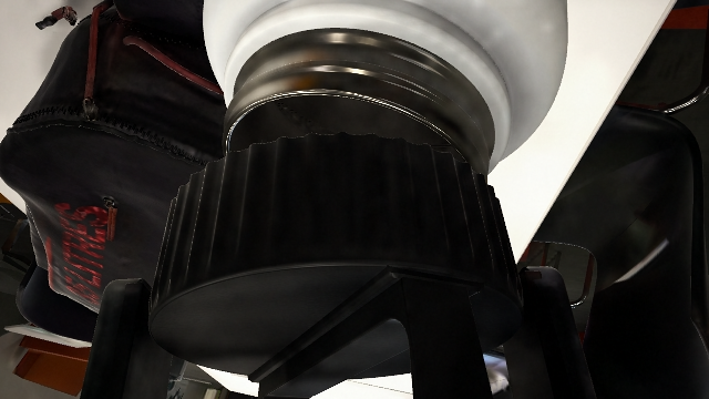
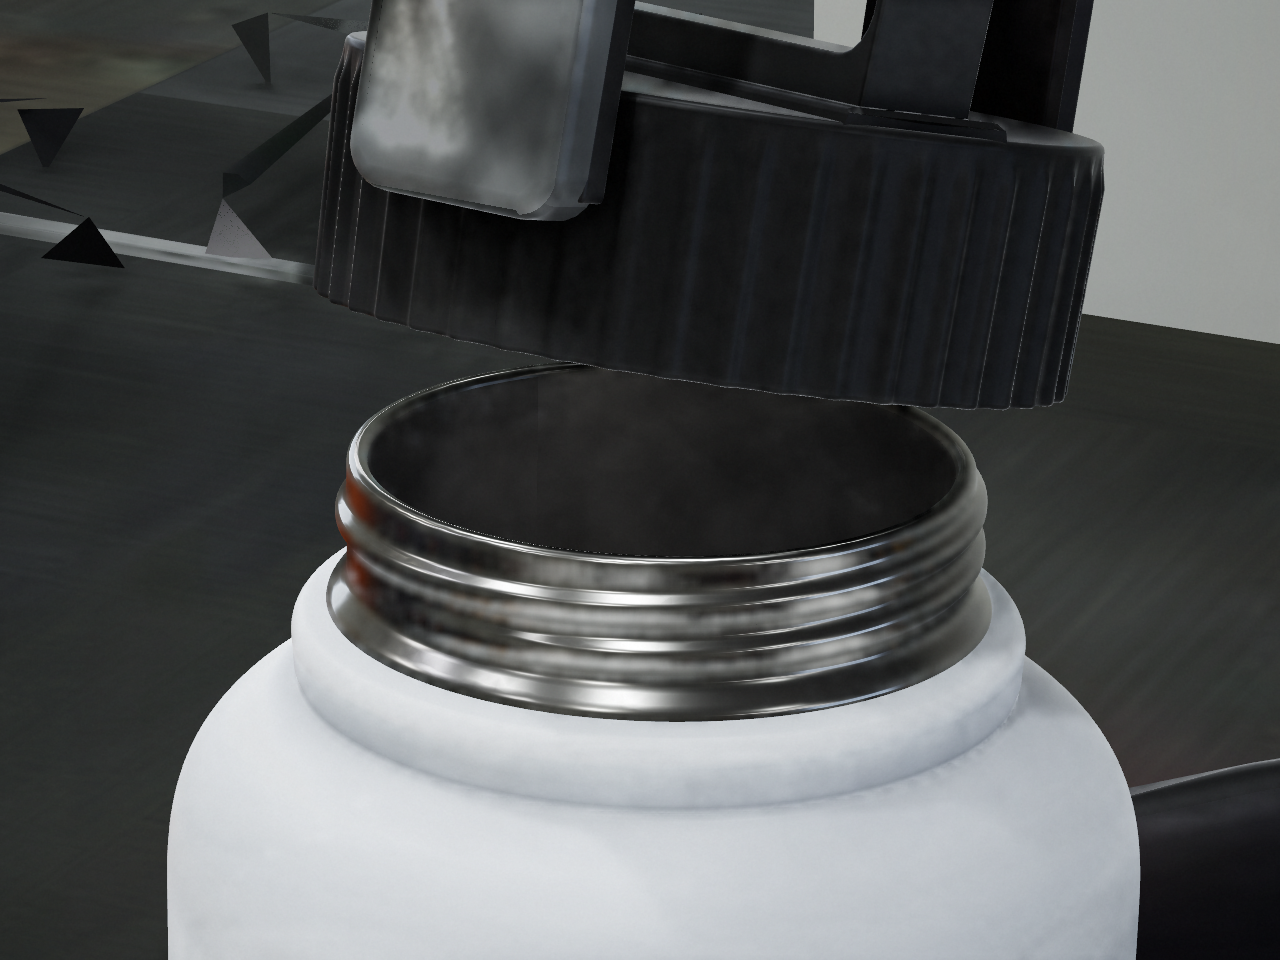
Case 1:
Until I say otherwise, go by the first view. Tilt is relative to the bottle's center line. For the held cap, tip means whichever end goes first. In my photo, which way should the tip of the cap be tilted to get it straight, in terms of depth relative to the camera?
Toward the camera

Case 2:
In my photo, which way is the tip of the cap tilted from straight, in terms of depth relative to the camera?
Away from the camera

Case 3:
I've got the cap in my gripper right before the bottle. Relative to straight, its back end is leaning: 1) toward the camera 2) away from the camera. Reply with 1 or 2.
1

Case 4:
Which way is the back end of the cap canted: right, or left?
It's canted right.

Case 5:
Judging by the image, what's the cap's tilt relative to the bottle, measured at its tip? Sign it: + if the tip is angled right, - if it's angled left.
-14°

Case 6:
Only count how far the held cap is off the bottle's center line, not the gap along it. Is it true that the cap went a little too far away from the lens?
Yes

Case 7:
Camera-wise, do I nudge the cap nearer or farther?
nearer
